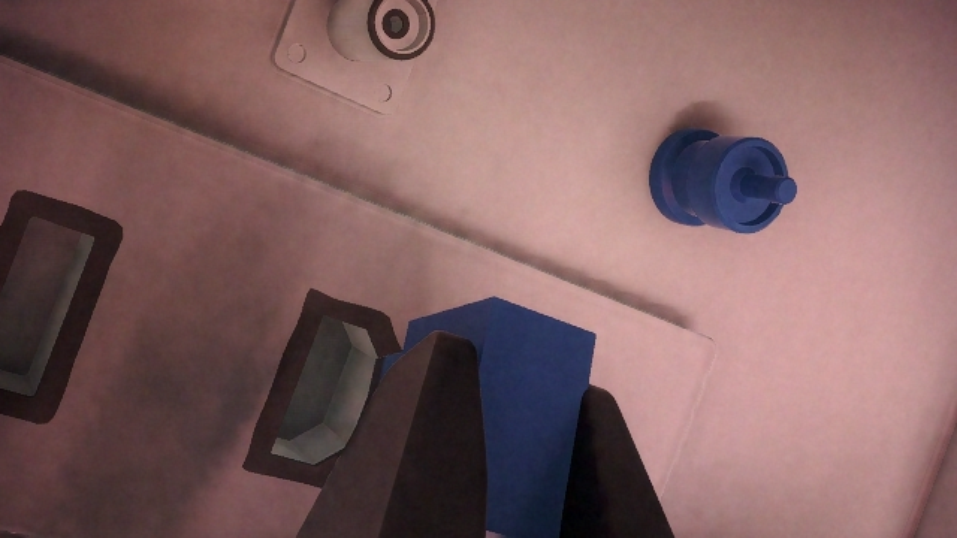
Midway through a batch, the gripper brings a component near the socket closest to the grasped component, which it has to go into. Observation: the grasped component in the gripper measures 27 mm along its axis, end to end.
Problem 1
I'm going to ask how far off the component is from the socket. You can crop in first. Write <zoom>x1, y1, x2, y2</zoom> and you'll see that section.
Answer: <zoom>160, 118, 580, 538</zoom>
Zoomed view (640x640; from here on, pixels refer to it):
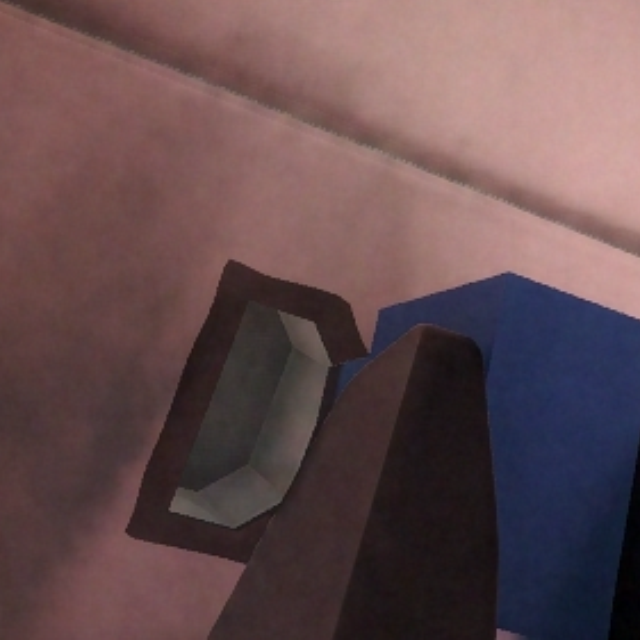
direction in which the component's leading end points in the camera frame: [-0.52, 0.19, 0.83]
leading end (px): [352, 490]
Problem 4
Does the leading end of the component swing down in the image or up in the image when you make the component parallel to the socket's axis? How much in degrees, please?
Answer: up, 19°
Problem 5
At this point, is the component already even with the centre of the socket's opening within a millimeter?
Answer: no
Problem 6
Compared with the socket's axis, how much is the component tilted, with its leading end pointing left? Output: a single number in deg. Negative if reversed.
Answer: +7
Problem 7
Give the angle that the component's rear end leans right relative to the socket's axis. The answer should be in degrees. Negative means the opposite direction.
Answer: +7
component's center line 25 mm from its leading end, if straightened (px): [506, 609]
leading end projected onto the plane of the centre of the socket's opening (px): [268, 424]
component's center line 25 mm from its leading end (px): [541, 464]
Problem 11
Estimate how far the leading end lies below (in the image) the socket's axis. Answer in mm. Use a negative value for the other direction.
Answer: 0
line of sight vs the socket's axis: 24°
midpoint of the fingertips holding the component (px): [490, 391]
